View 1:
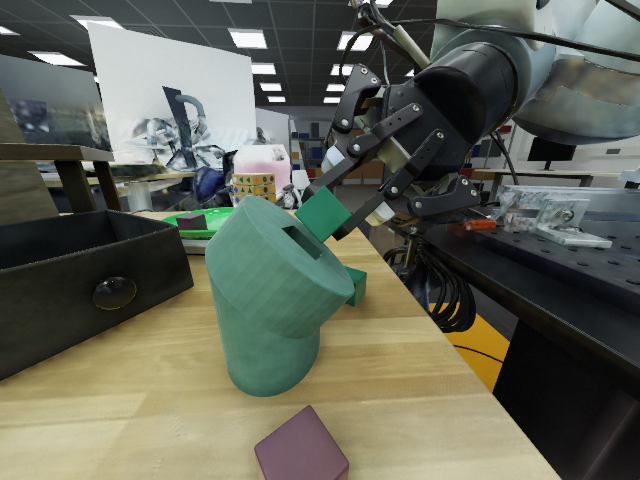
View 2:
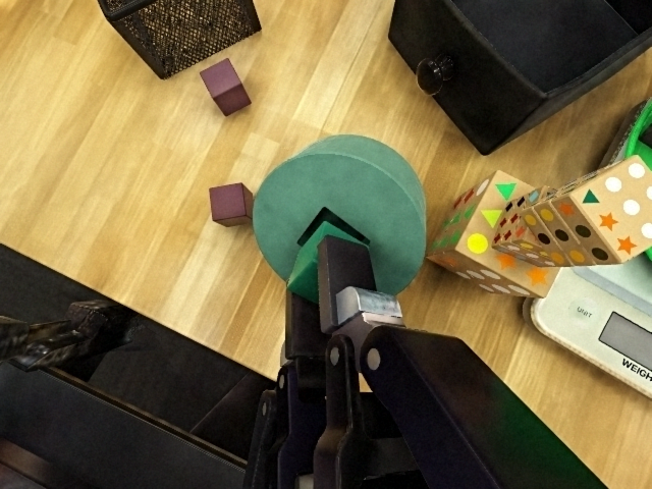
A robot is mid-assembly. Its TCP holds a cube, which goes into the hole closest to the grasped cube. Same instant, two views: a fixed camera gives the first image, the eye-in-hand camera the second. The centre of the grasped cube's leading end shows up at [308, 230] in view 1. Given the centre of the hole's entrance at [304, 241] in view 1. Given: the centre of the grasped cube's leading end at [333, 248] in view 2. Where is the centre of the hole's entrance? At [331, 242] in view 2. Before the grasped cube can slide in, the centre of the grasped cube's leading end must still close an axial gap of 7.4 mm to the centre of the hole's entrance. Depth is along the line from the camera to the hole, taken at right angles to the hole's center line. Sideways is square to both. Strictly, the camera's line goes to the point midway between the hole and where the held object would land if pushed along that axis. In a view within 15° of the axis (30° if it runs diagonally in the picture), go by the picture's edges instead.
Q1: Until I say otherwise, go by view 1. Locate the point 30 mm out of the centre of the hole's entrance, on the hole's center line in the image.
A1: [334, 207]

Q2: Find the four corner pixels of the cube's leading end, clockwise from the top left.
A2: [292, 212], [297, 218], [321, 244], [321, 244]

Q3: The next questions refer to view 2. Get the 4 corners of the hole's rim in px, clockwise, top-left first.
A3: [324, 205], [371, 241], [338, 273], [296, 242]

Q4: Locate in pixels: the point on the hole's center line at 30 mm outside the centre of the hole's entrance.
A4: [312, 278]

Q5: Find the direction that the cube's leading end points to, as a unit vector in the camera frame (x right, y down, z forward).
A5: [0.17, -0.68, 0.71]

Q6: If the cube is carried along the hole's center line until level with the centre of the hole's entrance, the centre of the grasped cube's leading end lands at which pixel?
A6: [337, 240]

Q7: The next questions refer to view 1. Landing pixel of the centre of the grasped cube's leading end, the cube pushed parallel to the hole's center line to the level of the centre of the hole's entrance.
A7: [301, 238]

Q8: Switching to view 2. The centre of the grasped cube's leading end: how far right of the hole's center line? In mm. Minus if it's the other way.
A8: +2

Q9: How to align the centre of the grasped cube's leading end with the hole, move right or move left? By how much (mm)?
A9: 2 mm left

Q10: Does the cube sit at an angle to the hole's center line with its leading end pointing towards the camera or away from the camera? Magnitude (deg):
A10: 7.0° towards

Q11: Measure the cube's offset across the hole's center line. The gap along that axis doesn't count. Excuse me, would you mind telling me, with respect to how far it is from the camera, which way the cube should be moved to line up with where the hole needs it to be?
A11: Farther from the camera

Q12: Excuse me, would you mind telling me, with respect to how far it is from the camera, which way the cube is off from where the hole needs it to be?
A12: Too near the camera

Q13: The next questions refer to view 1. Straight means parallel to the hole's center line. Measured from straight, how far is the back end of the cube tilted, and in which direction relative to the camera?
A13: 11.0°, away from the camera
